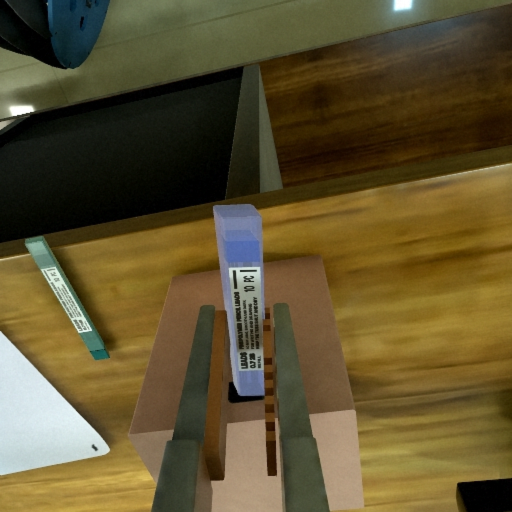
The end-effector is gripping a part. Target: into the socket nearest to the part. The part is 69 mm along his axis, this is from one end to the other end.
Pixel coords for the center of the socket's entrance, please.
(243, 390)
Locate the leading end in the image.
(250, 388)
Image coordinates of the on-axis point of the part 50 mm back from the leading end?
(241, 273)
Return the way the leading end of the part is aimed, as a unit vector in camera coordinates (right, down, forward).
[0.03, 0.76, 0.65]
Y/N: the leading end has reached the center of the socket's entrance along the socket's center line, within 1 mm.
No
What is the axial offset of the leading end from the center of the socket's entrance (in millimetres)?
4.2 mm
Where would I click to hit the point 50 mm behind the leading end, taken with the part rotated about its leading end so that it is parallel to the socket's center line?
(212, 262)
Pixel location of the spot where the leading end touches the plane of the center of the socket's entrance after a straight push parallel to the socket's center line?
(252, 397)
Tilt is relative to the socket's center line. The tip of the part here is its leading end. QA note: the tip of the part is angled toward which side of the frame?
Left
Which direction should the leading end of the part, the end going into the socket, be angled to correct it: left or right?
right
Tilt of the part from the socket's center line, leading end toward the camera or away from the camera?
Away
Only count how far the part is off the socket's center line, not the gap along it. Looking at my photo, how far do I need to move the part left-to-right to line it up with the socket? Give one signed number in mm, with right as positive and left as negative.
-2.1 mm
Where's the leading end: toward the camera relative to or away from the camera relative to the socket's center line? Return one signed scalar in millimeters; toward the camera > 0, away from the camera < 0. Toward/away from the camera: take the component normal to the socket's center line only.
3.5
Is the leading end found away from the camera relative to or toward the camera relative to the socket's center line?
Toward
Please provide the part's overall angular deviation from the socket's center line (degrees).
11°
